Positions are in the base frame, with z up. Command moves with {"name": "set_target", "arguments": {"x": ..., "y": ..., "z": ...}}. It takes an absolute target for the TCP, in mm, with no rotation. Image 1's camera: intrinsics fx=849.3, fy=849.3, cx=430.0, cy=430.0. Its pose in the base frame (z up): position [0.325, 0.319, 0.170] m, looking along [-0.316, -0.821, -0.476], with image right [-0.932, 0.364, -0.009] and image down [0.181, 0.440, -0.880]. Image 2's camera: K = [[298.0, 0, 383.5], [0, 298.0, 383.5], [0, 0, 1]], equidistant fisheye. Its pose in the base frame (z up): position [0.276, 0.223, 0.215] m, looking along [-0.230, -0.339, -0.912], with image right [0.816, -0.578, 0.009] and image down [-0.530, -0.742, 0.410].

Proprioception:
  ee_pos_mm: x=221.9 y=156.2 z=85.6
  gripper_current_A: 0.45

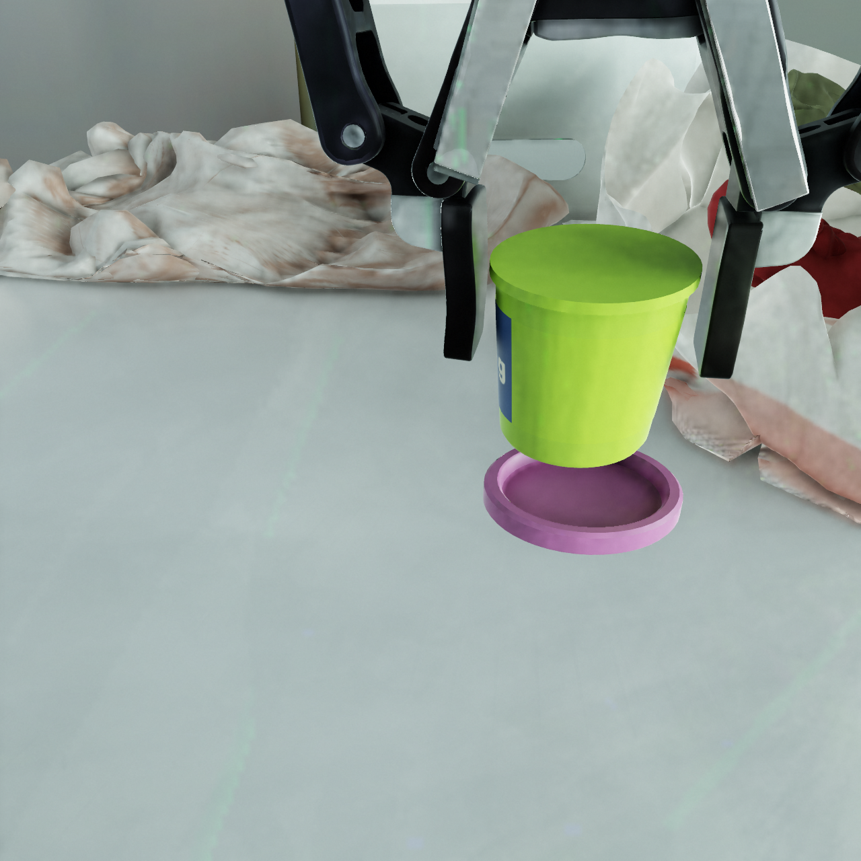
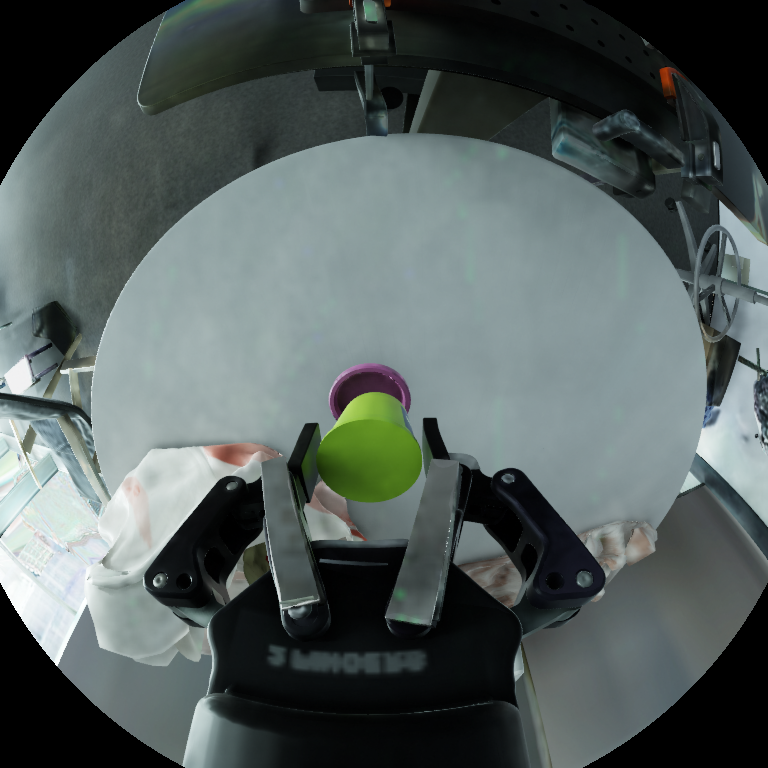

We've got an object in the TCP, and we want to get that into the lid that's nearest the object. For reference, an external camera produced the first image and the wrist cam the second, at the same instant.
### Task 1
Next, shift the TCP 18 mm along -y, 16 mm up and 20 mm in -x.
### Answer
{"name": "set_target", "arguments": {"x": 201.9, "y": 138.2, "z": 101.6}}
